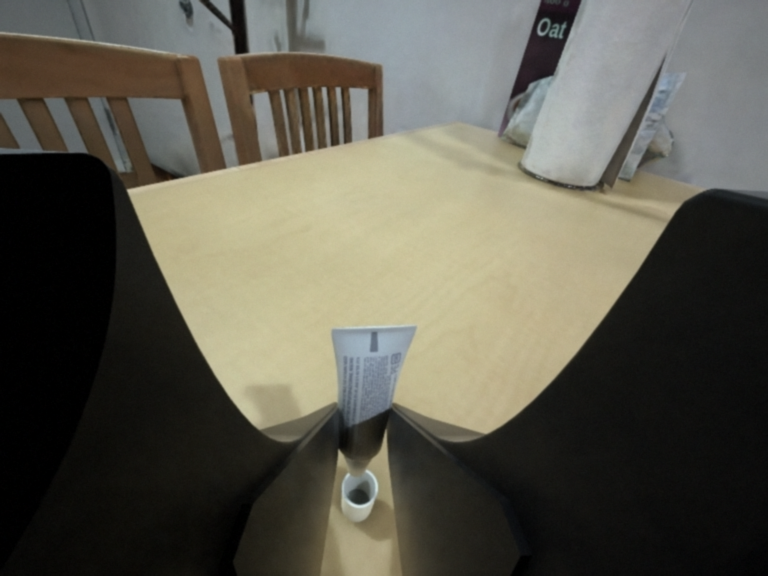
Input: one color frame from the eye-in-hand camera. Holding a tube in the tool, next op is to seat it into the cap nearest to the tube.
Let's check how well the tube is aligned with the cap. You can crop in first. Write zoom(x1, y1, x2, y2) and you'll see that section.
zoom(290, 400, 430, 540)
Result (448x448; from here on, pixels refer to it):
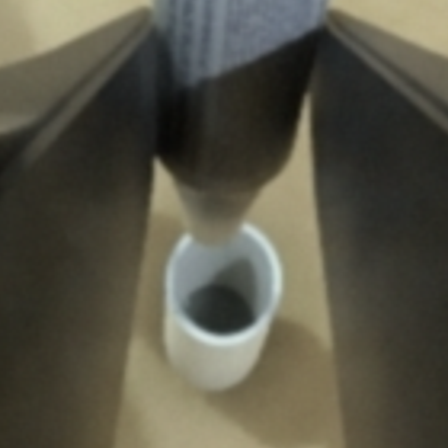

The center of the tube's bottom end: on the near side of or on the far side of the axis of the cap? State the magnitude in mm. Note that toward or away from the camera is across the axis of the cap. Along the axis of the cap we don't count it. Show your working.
Bottom at (212, 222), cap at (224, 278)
Gap along the axis ≈ 20.6 mm
Pushed straight in, it lands at (199, 294)
Its miss has a component of 20.2 px to the near side
Scale that way ≈ 8.53 px/mm
Offset = 20.2 / 8.53 = 2.4 mm
Final answer: near side, 2.4 mm

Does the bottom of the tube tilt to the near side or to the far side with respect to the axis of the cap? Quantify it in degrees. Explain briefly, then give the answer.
Bottom at (212, 222)
30 mm back along its center line: (237, 38)
If it were straight, that would be at (237, 85)
The difference has a component of 48.7 px to the far side
At about 9.21 px/mm, that's 48.7 / 9.21 = 5.3 mm
Its rear end leans asin(5.3 / 30) = 10° that way, so its bottom points to the near side
Final answer: near side, 10°

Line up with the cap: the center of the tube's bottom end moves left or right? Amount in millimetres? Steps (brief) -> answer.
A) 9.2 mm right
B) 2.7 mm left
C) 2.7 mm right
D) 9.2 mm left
Bottom at (212, 222), cap at (224, 278)
Gap along the axis ≈ 20.6 mm
Pushed straight in, it lands at (199, 294)
Its miss has a component of 20.9 px left
Scale that way ≈ 7.78 px/mm
Offset = 20.9 / 7.78 = 2.7 mm
Final answer: C
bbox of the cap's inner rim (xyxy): [174, 227, 272, 334]
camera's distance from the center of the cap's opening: 16.0 cm
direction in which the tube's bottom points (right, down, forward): [-0.12, 0.88, 0.46]
